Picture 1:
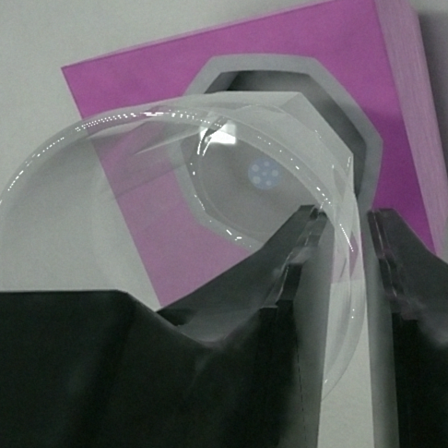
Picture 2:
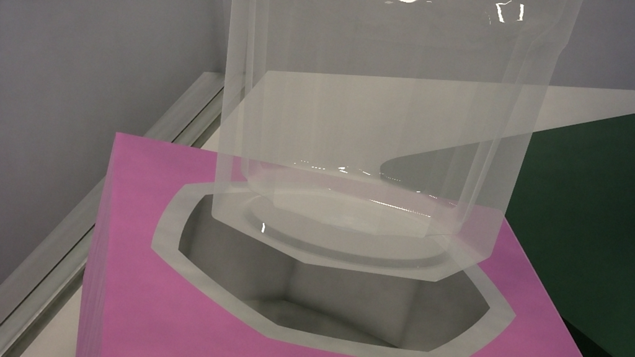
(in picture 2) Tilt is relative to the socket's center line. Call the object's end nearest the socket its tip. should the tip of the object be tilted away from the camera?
yes

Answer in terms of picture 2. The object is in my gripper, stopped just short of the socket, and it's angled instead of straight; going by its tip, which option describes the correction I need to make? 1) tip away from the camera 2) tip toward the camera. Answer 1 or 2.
1

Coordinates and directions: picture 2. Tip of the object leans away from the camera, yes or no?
No

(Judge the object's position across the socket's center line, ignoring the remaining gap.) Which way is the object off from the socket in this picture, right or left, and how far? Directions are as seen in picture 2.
Right, 0.9 mm

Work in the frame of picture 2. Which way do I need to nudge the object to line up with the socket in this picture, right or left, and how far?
Left, 0.9 mm

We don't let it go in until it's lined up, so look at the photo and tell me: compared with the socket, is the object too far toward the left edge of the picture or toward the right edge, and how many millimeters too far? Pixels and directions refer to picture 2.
Toward the right edge, 0.9 mm

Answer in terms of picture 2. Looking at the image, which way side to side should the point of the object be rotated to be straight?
Left

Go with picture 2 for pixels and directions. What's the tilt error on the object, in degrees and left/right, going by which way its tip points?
5° right
